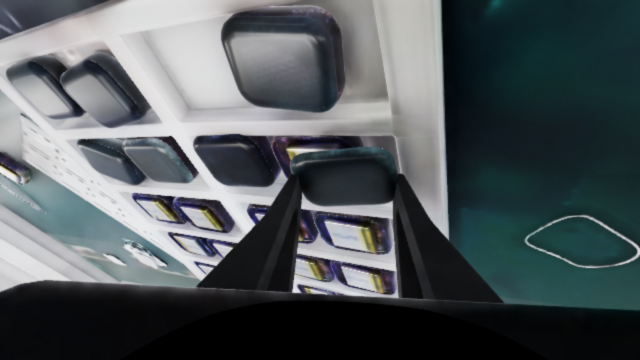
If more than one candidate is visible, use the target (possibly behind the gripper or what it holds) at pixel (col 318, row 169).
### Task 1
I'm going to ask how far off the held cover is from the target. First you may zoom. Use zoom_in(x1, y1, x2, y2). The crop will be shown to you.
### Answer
zoom_in(240, 40, 480, 280)
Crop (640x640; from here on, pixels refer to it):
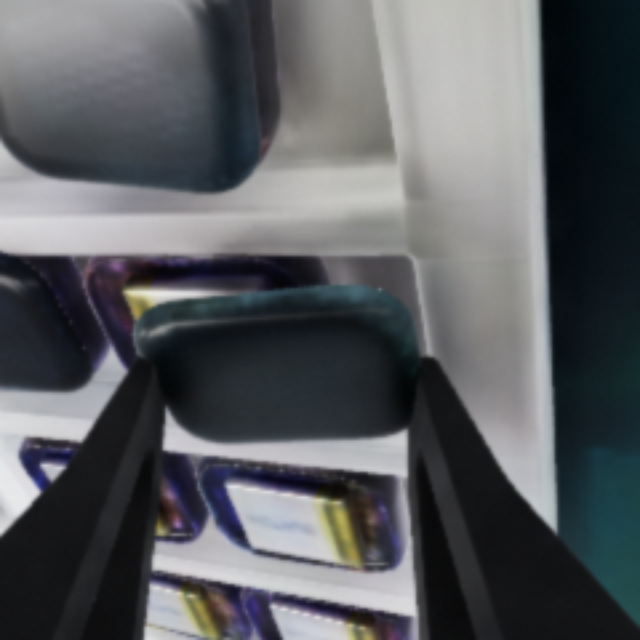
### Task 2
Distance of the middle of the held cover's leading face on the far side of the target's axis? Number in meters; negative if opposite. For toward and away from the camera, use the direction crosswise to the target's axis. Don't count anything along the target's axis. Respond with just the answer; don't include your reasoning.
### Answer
-0.0122
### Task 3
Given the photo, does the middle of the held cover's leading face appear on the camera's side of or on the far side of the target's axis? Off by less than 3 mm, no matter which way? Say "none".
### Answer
camera's side
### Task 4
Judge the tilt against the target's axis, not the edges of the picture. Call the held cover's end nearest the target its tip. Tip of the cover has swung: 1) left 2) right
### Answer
1
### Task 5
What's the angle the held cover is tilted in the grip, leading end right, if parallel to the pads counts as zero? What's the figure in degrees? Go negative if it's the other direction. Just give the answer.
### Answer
4
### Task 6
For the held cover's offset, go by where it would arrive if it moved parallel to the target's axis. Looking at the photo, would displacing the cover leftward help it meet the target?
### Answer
Yes
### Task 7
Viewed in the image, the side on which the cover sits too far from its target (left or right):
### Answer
Right
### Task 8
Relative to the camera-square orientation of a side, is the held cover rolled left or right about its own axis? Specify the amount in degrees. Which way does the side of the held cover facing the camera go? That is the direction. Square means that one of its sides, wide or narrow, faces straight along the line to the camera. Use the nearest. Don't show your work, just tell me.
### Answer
16° left
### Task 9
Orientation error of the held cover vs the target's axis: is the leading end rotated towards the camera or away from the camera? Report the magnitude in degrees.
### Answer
0°
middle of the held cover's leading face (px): (281, 369)
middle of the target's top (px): (208, 344)
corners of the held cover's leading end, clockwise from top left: (115, 304), (409, 276), (430, 428), (186, 438)
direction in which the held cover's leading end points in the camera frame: [0.13, -0.79, 0.60]
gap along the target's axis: 0.0086 m
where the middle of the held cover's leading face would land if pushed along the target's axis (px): (295, 335)
